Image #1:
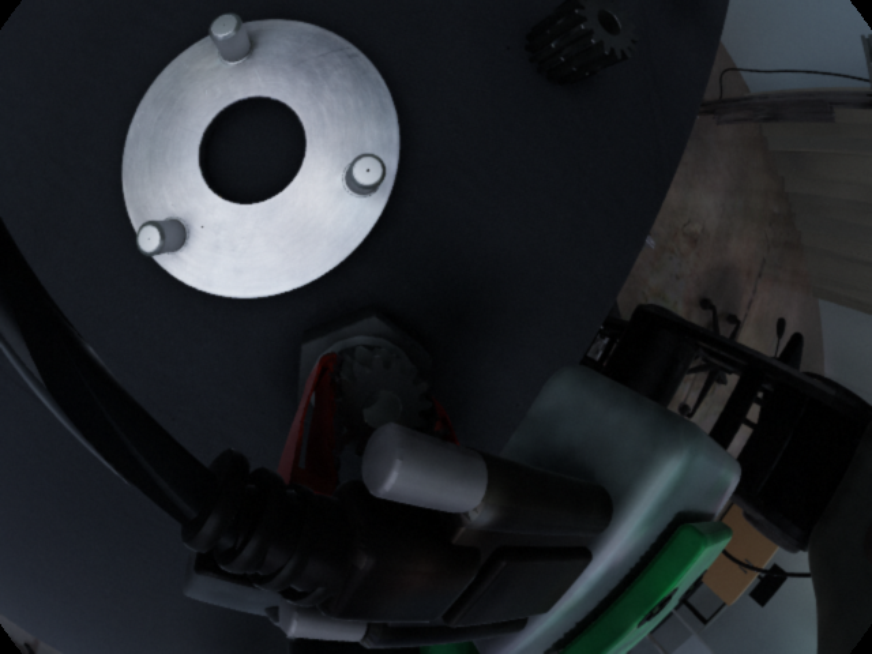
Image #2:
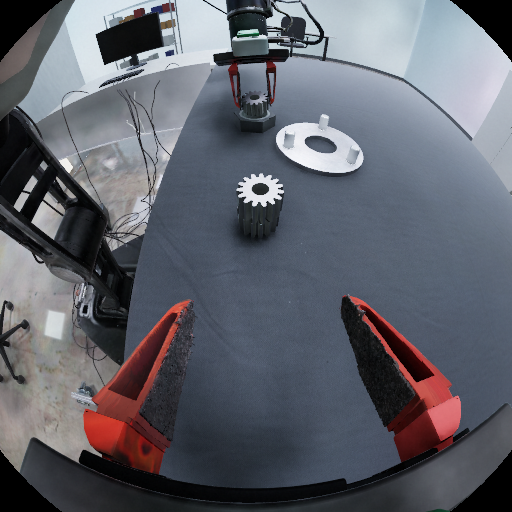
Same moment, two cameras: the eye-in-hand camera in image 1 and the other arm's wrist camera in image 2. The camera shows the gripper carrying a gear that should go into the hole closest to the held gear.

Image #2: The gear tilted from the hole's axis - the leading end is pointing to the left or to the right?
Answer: Right
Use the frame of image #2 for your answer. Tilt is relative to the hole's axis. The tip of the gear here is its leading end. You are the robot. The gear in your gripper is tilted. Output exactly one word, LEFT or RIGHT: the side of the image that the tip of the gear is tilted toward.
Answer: RIGHT
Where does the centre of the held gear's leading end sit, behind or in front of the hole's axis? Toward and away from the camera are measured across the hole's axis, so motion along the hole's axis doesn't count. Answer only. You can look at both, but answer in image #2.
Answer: In front
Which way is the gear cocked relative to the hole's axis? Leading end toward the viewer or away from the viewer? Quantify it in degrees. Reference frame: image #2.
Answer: Away, 14°
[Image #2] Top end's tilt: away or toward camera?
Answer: toward
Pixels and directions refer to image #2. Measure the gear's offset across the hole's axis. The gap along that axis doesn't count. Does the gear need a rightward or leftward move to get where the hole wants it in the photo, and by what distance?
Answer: Leftward, 2 mm
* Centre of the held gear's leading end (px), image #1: x=363, y=392
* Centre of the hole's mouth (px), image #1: x=363, y=388
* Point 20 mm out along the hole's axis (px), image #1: x=368, y=408
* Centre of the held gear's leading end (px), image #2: x=255, y=109
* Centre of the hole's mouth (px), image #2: x=254, y=113
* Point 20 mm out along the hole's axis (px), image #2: x=254, y=102
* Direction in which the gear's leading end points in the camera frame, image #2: [0.06, 0.24, 0.97]
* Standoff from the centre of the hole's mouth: 9 mm
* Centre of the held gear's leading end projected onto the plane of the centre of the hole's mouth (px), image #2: x=255, y=113
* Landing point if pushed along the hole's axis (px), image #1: x=361, y=384
